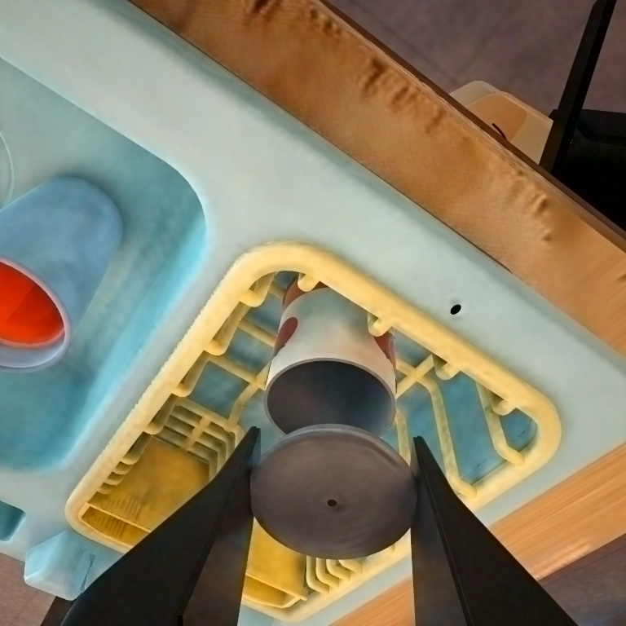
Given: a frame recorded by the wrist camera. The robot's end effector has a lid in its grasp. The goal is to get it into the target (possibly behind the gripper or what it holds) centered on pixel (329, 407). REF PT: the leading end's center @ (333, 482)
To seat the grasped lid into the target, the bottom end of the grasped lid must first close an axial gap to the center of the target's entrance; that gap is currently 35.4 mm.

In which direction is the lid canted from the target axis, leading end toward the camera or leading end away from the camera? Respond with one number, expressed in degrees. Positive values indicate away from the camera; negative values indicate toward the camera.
9
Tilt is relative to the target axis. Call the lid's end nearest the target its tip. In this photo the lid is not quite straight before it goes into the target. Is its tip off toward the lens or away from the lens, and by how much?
Away from the lens, 9°
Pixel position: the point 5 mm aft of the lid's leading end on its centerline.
(332, 495)
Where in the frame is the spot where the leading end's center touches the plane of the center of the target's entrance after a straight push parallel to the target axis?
(339, 393)
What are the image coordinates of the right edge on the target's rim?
(392, 412)
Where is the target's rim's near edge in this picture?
(332, 359)
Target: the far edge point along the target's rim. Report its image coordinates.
(326, 449)
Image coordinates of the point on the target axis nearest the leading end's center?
(321, 496)
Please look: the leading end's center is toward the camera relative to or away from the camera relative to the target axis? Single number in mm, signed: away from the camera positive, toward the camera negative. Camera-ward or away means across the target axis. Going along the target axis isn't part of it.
-7
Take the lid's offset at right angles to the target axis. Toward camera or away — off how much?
7 mm toward the camera.
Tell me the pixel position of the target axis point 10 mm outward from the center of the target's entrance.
(327, 429)
